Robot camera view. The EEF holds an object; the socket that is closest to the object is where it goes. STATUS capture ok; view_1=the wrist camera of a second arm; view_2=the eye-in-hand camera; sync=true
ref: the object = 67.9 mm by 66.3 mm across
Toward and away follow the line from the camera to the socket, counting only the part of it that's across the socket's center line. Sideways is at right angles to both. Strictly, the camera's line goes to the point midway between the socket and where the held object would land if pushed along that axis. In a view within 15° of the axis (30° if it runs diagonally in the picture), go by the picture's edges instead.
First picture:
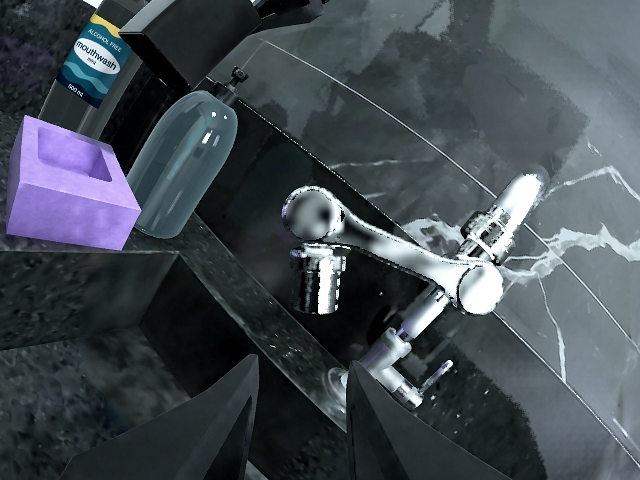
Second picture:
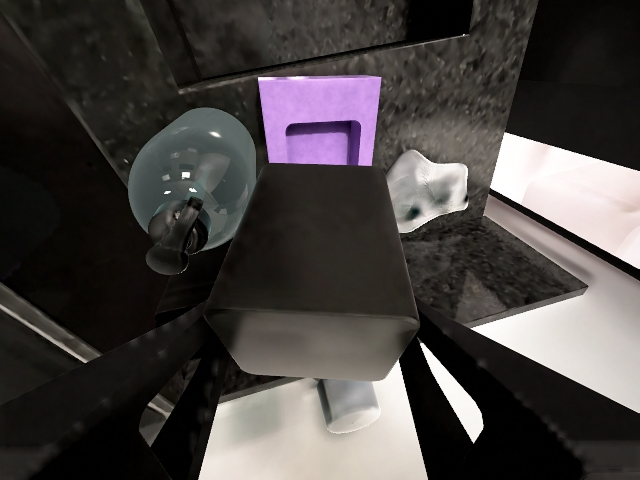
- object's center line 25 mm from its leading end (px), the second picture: [320, 241]
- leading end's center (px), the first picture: [153, 60]
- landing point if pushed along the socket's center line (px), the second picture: [300, 161]
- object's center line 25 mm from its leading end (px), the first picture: [174, 38]
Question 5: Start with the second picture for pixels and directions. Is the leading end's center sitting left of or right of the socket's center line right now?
left
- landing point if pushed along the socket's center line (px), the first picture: [95, 160]
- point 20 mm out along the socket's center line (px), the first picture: [82, 132]
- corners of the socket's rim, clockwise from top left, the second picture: [284, 123], [361, 119], [356, 189], [290, 196]
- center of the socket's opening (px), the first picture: [72, 153]
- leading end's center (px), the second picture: [322, 212]
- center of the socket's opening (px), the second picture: [324, 160]
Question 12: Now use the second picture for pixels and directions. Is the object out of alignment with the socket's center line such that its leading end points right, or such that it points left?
right
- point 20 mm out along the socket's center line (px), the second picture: [329, 167]
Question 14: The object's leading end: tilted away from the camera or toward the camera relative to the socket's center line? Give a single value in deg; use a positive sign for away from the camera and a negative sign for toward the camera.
-3
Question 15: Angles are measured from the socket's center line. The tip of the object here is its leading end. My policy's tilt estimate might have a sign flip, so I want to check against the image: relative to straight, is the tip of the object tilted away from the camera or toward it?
The tip is tilted toward the camera.
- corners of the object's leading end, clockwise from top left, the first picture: [115, 32], [143, 32], [195, 92], [161, 81]
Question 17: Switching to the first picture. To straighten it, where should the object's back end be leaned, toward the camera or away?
It should be leaned toward the camera.
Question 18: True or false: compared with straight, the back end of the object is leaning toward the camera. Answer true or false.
false
